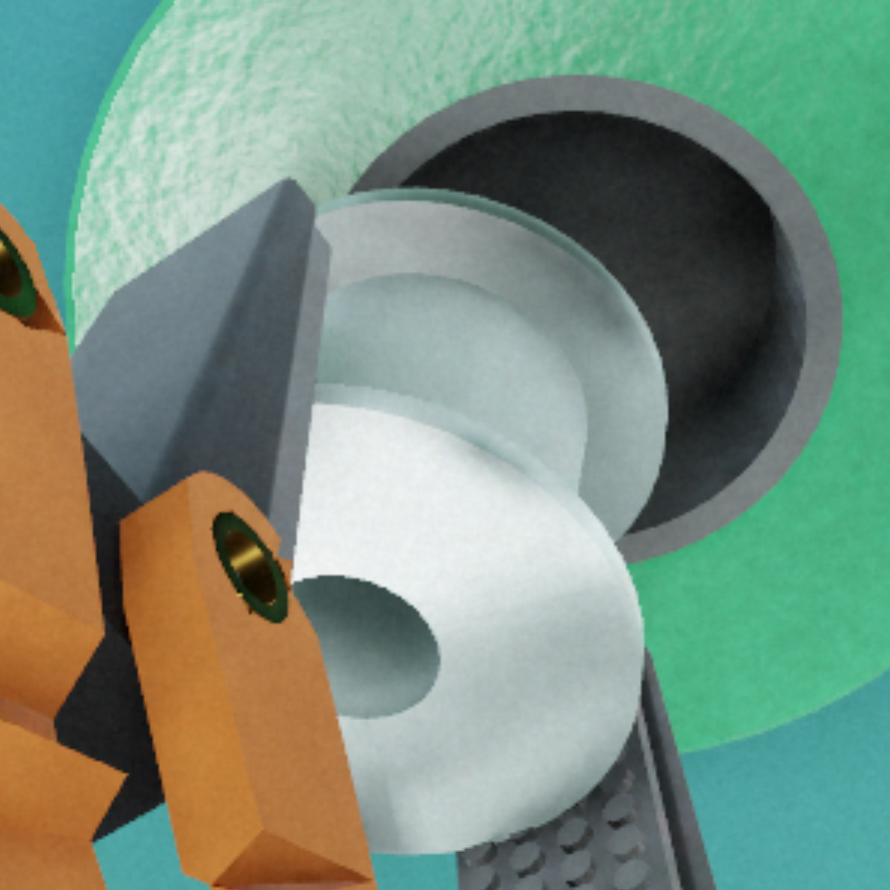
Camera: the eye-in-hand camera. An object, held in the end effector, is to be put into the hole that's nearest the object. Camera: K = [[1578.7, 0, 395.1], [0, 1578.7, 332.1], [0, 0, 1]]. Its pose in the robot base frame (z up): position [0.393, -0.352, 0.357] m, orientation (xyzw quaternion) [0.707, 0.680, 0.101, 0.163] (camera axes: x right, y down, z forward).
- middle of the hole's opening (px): (571, 337)
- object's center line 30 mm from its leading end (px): (372, 577)
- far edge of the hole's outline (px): (558, 540)
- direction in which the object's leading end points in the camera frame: [0.20, -0.50, 0.84]
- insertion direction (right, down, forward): [0.08, -0.37, 0.93]
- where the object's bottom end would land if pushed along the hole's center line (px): (436, 364)
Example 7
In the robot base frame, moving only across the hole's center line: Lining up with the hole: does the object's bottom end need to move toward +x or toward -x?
-x
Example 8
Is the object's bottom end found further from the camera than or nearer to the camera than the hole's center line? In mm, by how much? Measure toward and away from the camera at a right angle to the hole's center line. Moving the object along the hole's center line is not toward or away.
further, 4.0 mm
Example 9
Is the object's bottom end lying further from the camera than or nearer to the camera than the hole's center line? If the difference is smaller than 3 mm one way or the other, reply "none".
further
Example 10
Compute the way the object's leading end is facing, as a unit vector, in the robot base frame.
[-0.15, 0.13, -0.98]
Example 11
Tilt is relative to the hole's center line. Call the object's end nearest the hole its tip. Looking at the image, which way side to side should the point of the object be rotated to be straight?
Left
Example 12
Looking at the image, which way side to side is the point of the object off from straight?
Right
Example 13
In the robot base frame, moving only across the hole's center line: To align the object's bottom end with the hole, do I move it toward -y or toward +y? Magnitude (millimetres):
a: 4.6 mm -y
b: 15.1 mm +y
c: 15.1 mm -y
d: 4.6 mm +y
b
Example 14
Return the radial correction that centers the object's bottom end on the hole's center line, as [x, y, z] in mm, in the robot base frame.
[-2.9, 15.1, 0.0]
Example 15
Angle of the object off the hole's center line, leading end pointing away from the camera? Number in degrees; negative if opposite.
-9
